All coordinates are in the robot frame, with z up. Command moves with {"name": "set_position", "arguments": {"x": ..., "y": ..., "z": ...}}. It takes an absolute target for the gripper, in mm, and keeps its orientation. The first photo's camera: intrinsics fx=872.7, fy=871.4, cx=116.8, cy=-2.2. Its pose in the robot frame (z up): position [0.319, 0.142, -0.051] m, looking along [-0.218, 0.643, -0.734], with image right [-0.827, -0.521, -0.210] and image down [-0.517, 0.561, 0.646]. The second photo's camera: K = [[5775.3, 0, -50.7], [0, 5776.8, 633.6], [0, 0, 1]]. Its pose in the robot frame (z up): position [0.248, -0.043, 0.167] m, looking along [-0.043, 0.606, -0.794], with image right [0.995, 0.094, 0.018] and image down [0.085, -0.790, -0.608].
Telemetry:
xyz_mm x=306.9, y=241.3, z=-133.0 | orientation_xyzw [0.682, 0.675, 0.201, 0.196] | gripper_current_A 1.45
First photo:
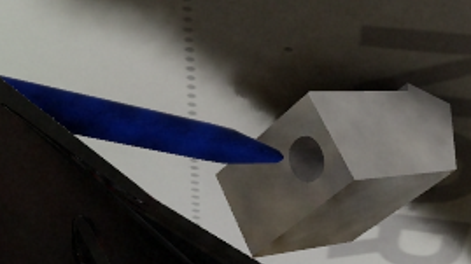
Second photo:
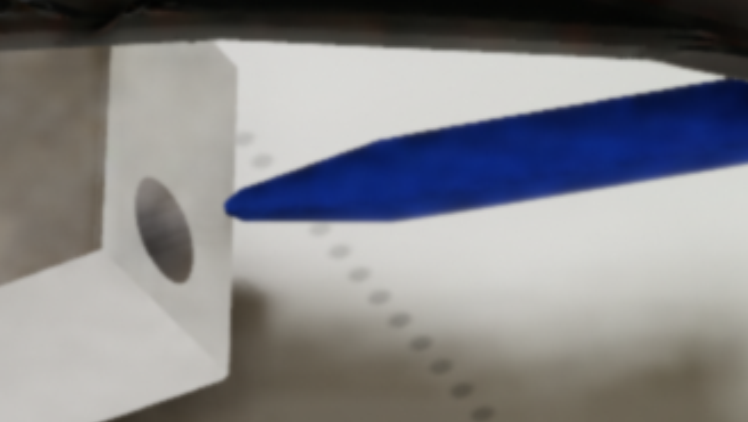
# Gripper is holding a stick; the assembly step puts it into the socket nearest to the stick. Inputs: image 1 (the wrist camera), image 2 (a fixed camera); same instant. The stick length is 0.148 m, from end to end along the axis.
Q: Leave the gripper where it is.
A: {"name": "set_position", "arguments": {"x": 306.9, "y": 241.3, "z": -133.0}}
